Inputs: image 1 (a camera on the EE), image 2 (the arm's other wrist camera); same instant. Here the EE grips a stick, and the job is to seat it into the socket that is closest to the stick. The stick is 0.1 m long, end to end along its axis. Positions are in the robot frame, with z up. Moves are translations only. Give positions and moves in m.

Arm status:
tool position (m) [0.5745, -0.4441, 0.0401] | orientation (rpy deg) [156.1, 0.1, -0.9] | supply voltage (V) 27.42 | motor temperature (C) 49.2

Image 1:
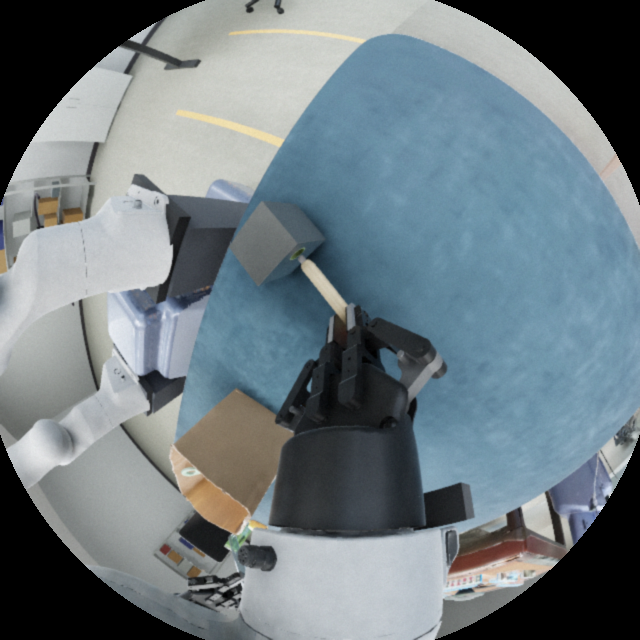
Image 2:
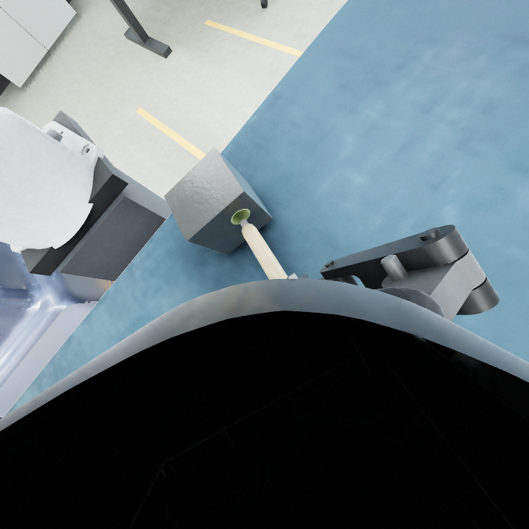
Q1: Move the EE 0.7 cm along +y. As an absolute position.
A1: [0.5745, -0.4371, 0.0401]
